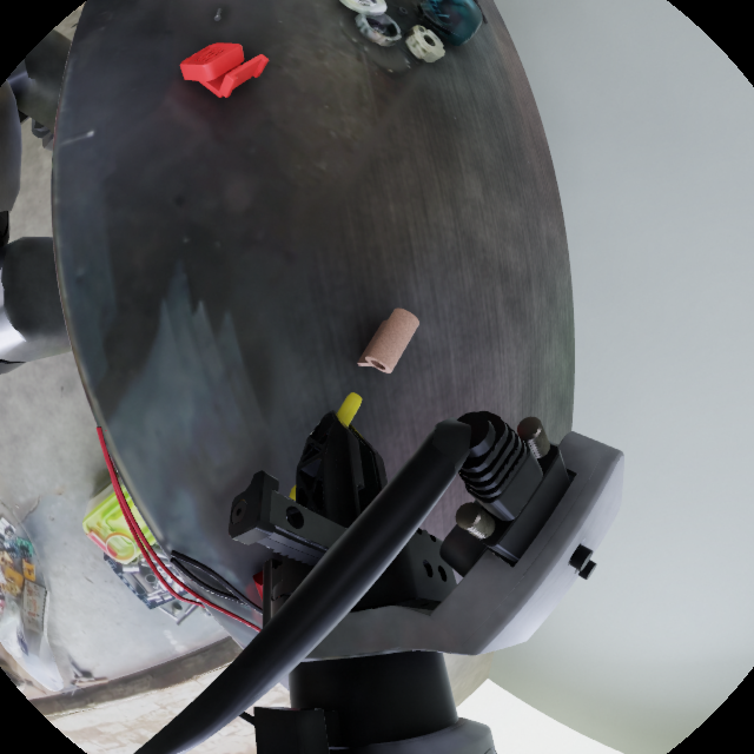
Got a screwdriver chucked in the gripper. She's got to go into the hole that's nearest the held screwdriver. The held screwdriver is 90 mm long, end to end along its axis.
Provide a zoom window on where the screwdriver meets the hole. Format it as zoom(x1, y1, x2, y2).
zoom(300, 320, 420, 440)
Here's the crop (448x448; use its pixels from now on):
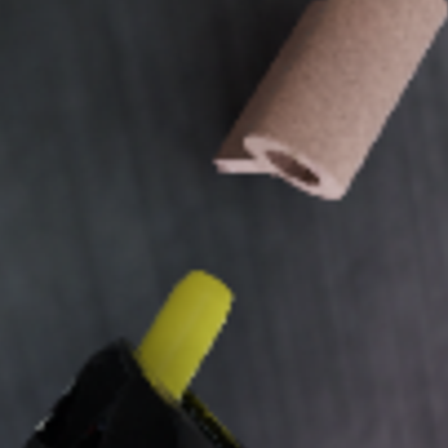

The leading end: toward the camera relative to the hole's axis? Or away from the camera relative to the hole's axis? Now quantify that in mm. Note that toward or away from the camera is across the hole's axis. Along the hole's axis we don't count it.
Hard to tell from this view: probably between 6.0 mm toward and 5.0 mm away. I'd look again from closer, or from another side.

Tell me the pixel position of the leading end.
(211, 285)

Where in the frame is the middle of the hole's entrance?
(292, 167)

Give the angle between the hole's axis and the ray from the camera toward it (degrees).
75°

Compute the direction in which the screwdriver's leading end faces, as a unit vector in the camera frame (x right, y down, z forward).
[0.47, -0.80, 0.38]

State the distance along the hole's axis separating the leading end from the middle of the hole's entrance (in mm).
21.1 mm

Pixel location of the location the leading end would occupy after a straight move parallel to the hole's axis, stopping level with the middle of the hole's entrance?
(286, 158)
